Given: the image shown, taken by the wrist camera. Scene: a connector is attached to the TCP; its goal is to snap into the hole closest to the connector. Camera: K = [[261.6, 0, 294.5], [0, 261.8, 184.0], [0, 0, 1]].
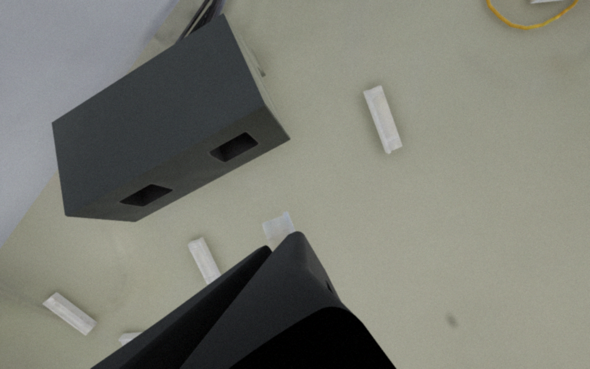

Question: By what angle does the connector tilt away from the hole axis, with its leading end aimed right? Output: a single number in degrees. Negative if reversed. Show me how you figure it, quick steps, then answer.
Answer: Leading end at (274, 217)
10 mm back along its center line: (287, 251)
If it were straight, that would be at (288, 251)
The difference has a component of 0.6 px left
At about 3.74 px/mm, that's 0.6 / 3.74 = 0.2 mm
Its rear end leans asin(0.2 / 10) = 1° that way, so its leading end points right
Answer: 1
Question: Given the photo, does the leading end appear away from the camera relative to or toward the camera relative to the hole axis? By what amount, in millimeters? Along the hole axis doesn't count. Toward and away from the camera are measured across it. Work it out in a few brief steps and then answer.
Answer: Leading end at (274, 217), hole at (234, 148)
Gap along the axis ≈ 22.8 mm
Pushed straight in, it lands at (247, 150)
Its miss has a component of 6.3 px away from the camera
Scale that way ≈ 1.63 px/mm
Offset = 6.3 / 1.63 = 3.9 mm
Answer: Away, 3.9 mm
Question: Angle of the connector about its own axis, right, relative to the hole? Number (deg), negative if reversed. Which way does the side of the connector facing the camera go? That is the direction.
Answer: 19
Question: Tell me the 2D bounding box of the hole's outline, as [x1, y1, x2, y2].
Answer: [207, 131, 259, 162]
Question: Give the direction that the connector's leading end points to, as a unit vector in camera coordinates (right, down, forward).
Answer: [-0.38, -0.87, 0.33]
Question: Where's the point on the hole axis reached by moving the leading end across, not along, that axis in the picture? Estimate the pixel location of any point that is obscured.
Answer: (262, 219)
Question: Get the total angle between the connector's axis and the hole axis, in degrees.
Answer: 2°
